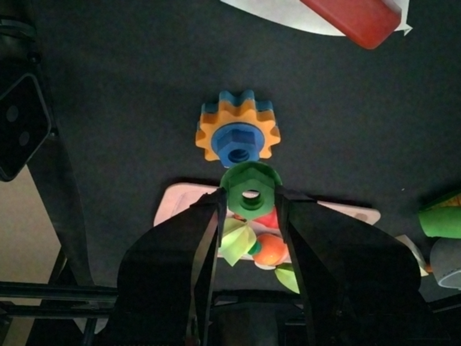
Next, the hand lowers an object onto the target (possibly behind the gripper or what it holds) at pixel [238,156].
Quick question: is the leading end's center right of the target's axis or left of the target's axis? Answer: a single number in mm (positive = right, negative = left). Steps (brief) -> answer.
Leading end at (250, 187), target at (238, 156)
Gap along the axis ≈ 23.9 mm
Pushed straight on, it lands at (247, 155)
Its miss has a component of 9.2 px right
Scale that way ≈ 1.64 px/mm
Offset = 9.2 / 1.64 = 5.6 mm
Answer: 5.6

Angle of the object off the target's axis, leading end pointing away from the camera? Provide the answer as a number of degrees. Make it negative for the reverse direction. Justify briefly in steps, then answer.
If it were straight, the object would be seen about 56° from end-on
It's seen about 32° from end-on
Its rear end leans 56 - 32 = 24° towards the camera, so its leading end points away from the camera
Answer: 24

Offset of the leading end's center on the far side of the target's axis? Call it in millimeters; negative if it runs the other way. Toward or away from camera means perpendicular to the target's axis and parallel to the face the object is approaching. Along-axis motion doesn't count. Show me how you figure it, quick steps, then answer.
Leading end at (250, 187), target at (238, 156)
Gap along the axis ≈ 23.9 mm
Pushed straight on, it lands at (247, 155)
Its miss has a component of 0.4 px towards the camera
Scale that way ≈ 1.08 px/mm
Offset = 0.4 / 1.08 = 0.4 mm
Answer: -0.4

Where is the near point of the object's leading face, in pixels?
(249, 160)

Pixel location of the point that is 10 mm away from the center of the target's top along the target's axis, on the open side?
(239, 169)

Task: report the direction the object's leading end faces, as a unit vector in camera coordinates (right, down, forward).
[0.03, -0.49, 0.87]
